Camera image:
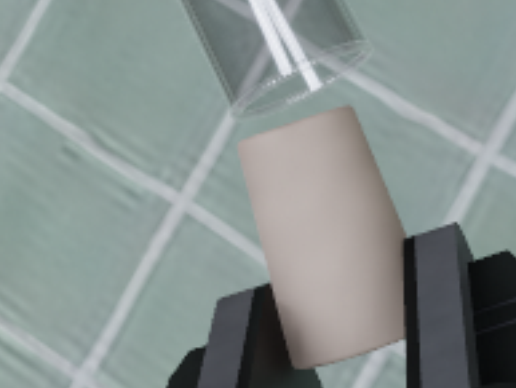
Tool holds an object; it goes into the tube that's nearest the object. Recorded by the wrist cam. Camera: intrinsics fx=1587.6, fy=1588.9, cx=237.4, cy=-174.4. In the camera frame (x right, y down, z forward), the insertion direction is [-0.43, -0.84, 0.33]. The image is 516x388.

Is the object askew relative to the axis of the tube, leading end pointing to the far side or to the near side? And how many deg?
Near side, 7 deg
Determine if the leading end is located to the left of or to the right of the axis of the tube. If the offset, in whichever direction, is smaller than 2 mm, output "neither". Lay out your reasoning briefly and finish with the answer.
Leading end at (293, 123), tube at (304, 86)
Gap along the axis ≈ 3.2 mm
Pushed straight in, it lands at (282, 100)
Its miss has a component of 25.7 px left
Scale that way ≈ 7.99 px/mm
Offset = 25.7 / 7.99 = 3.2 mm
So: Left
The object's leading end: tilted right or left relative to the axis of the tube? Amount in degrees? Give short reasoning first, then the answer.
Leading end at (293, 123)
20 mm back along its center line: (346, 280)
If it were straight, that would be at (366, 272)
The difference has a component of 22.6 px left
At about 8.23 px/mm, that's 22.6 / 8.23 = 2.7 mm
Its tail end leans asin(2.7 / 20) = 8° that way, so its leading end points right
So: Right, 8 deg
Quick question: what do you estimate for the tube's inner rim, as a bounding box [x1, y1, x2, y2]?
[242, 52, 365, 118]
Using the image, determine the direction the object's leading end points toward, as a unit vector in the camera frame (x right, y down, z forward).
[-0.31, -0.93, 0.21]
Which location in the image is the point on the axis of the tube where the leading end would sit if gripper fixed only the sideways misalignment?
(315, 109)
